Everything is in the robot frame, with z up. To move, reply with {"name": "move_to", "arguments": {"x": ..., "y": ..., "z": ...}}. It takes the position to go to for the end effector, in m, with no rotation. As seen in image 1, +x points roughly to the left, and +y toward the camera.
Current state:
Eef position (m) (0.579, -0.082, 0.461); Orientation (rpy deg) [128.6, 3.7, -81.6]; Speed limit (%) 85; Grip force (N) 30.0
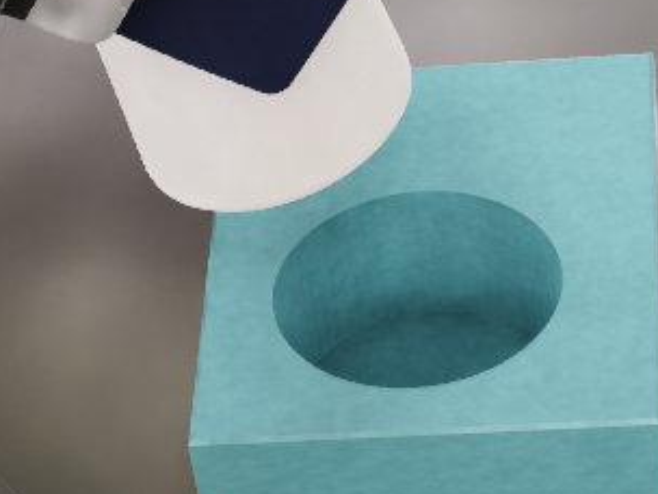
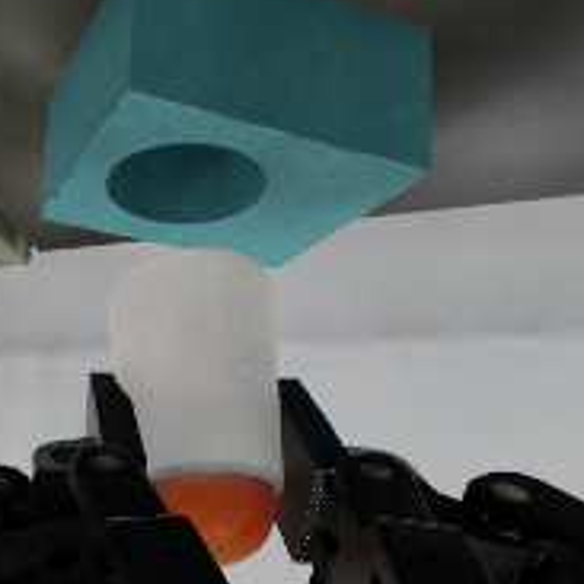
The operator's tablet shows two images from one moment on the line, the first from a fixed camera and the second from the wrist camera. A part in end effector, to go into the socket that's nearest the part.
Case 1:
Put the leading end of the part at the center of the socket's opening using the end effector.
{"name": "move_to", "arguments": {"x": 0.565, "y": -0.085, "z": 0.429}}

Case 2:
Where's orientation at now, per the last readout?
[128.6, 3.7, -81.6]

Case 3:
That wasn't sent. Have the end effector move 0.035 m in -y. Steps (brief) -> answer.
Now at (0.579, -0.082, 0.461)
Move by (0.000, -0.035, 0.000)
x: 0.579 + 0.000 = 0.579
y: -0.082 - 0.035 = -0.117
z: 0.461 + 0.000 = 0.461
Final answer: {"name": "move_to", "arguments": {"x": 0.579, "y": -0.117, "z": 0.461}}
